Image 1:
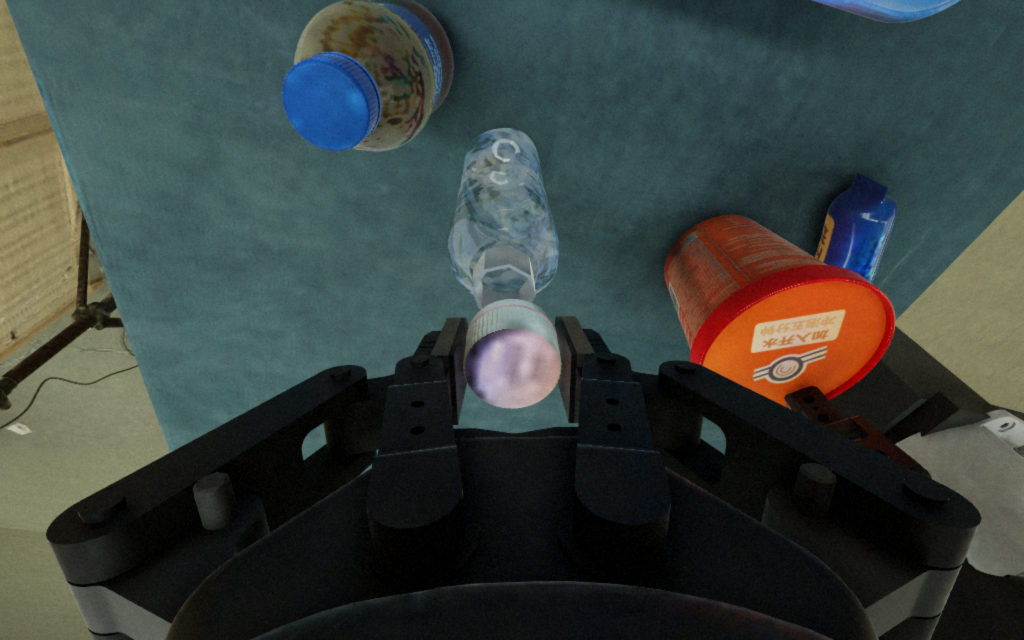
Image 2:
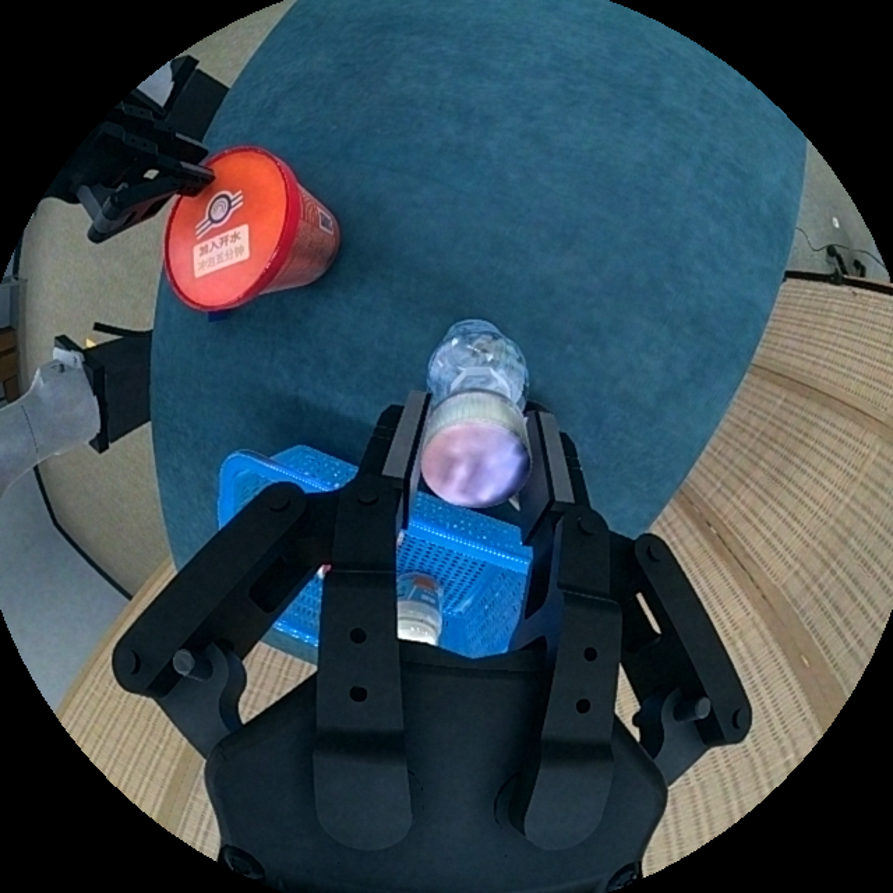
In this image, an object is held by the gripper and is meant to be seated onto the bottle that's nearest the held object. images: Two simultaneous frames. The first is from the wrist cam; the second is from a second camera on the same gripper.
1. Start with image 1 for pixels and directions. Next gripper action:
Tilt the object's tail end 10 degrees farther from the camera, pivoting on its leading end. Shift the object 2.6 mm left. Then slide it straight on.
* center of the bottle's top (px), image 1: (504, 292)
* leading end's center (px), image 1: (511, 339)
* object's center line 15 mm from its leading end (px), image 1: (512, 362)
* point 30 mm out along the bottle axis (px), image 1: (504, 338)
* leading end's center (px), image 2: (476, 431)
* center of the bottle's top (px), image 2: (480, 404)
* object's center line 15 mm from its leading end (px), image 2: (476, 459)
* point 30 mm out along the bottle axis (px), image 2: (483, 432)
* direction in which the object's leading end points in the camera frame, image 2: [0.07, -0.57, 0.82]
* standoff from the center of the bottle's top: 30.8 mm
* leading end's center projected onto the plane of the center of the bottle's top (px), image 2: (474, 403)
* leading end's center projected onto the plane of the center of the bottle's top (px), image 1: (510, 292)
